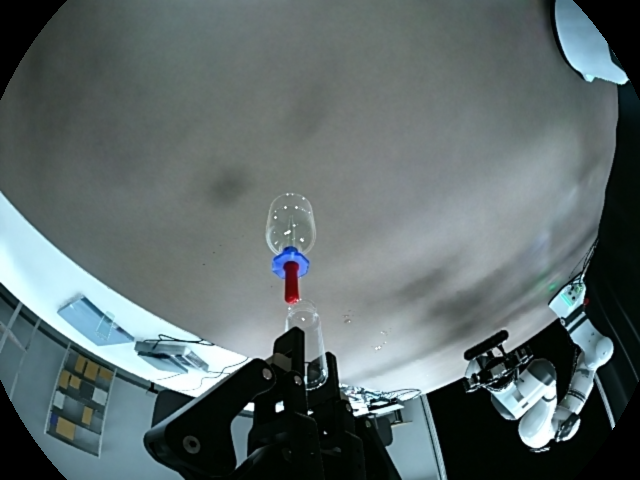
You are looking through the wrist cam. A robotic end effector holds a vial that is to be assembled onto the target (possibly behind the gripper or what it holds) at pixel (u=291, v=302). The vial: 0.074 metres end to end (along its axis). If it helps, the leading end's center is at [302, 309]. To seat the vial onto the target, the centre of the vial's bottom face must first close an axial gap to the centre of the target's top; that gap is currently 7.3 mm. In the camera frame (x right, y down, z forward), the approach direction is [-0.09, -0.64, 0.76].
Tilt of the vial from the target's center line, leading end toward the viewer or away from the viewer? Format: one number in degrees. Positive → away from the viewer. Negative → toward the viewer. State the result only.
+22

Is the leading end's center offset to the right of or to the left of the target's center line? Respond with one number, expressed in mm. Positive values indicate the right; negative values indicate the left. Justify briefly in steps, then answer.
Leading end at [302, 309], target at [291, 302]
Gap along the axis ≈ 7.3 mm
Pushed straight on, it lands at [302, 302]
Its miss has a component of 10.3 px to the right
Scale that way ≈ 1.17 px/mm
Offset = 10.3 / 1.17 = 8.8 mm
Answer: +8.8

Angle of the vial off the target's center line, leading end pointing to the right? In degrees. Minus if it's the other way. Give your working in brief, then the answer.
Leading end at [302, 309]
50 mm back along its center line: [304, 350]
If it were straight, that would be at [306, 364]
The difference has a component of 1.5 px to the left
At about 1.45 px/mm, that's 1.5 / 1.45 = 1.0 mm
Its rear end leans asin(1.0 / 50) = 1° that way, so its leading end points to the right
Answer: +1
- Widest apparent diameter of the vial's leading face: 28 px
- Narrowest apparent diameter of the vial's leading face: 23 px
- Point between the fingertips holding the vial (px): [306, 348]
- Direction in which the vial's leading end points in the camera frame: [-0.08, -0.31, 0.95]
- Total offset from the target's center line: 8.8 mm
